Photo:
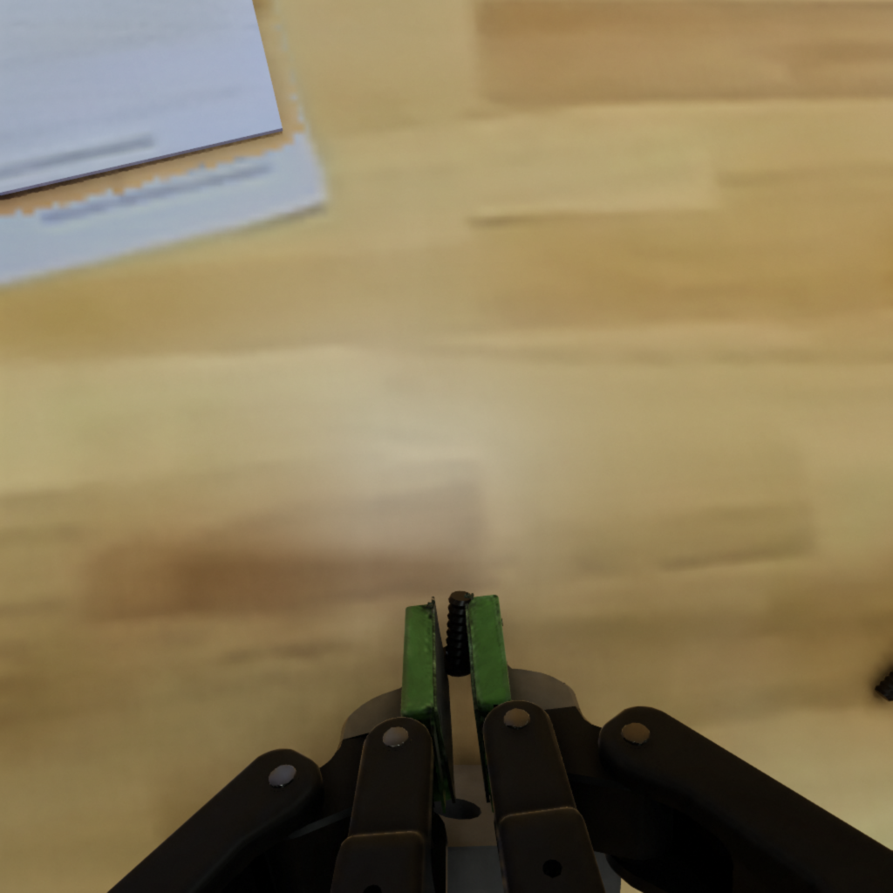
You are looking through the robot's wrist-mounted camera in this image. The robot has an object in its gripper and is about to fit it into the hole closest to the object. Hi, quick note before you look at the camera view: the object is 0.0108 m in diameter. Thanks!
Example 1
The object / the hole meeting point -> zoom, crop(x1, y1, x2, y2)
crop(160, 463, 590, 893)
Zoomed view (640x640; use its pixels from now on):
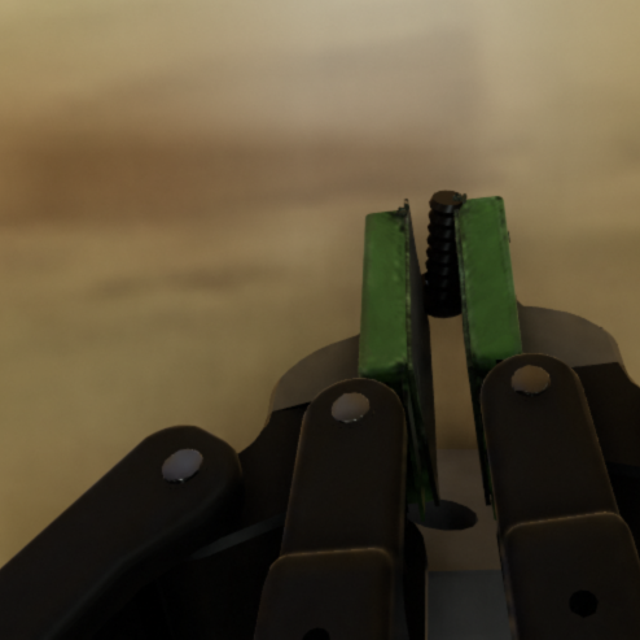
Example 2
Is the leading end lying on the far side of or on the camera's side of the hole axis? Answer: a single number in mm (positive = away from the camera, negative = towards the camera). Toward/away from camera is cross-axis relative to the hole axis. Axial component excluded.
-7.9
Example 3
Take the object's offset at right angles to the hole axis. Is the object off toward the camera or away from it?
toward
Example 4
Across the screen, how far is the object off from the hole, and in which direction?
3.2 mm to the left
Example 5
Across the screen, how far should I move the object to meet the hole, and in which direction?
3.2 mm to the right
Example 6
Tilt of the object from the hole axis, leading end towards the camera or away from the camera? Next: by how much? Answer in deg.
Away, 22 degrees
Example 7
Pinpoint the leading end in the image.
(441, 308)
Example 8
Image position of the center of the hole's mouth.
(439, 513)
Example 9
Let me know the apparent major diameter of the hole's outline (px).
77 px
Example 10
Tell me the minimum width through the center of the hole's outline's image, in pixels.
30 px
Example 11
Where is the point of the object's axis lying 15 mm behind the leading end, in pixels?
(446, 223)
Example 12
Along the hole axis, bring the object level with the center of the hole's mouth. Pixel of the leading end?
(417, 530)
